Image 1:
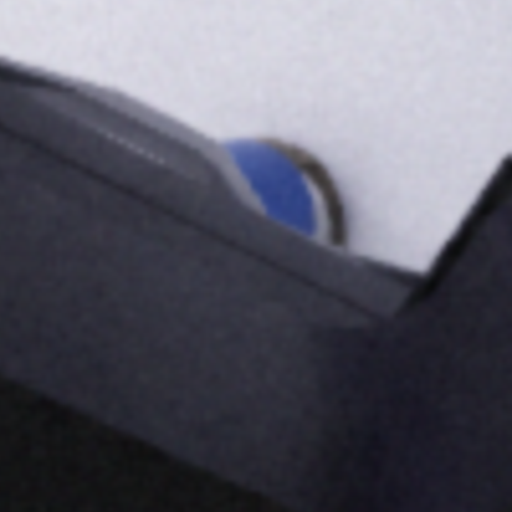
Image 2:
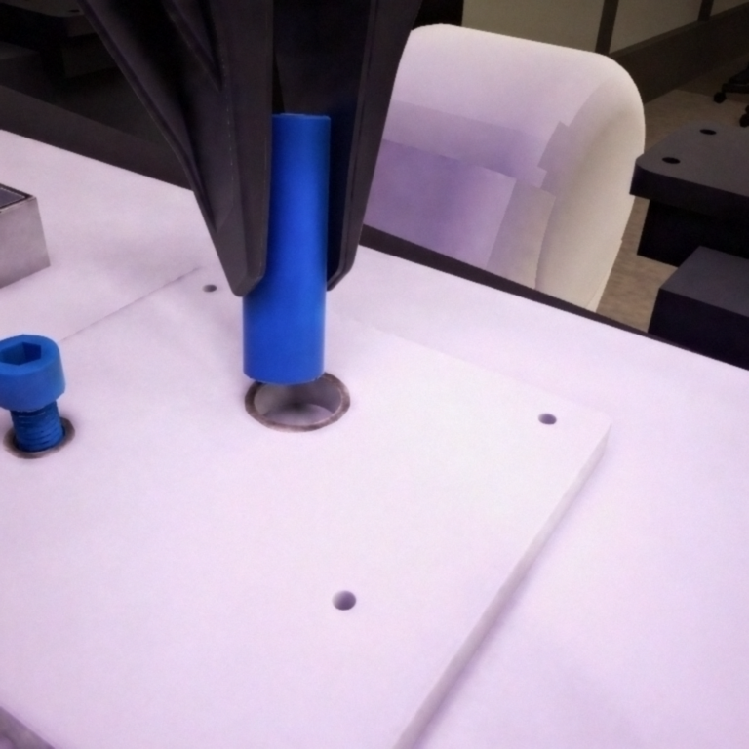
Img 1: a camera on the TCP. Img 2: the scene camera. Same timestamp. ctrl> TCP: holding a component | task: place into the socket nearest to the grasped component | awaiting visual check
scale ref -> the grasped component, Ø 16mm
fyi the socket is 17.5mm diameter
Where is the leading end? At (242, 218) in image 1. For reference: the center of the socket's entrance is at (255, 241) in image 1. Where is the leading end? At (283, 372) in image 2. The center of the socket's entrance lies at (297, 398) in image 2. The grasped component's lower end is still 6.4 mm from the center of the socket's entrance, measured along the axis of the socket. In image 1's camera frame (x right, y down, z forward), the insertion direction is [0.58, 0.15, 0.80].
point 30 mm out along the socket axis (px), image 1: (80, 193)
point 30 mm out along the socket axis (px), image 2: (295, 265)
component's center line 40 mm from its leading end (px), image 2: (285, 164)
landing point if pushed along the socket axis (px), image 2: (284, 398)
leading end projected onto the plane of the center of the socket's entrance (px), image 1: (275, 227)

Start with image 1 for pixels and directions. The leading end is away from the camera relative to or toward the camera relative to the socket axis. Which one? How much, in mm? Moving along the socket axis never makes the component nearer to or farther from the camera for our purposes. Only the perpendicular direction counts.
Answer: toward, 1.9 mm

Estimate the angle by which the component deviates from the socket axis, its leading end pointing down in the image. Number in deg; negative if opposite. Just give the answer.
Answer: -13

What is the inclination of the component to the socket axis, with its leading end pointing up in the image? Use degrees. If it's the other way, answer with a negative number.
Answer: 13

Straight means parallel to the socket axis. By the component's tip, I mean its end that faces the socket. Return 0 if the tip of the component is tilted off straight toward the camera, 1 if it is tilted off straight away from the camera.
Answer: 1

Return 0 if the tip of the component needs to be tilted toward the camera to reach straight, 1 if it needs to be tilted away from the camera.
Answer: 0

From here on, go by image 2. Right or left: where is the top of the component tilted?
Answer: right

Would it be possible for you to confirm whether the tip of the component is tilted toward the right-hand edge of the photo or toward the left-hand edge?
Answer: It is tilted toward the left-hand edge.
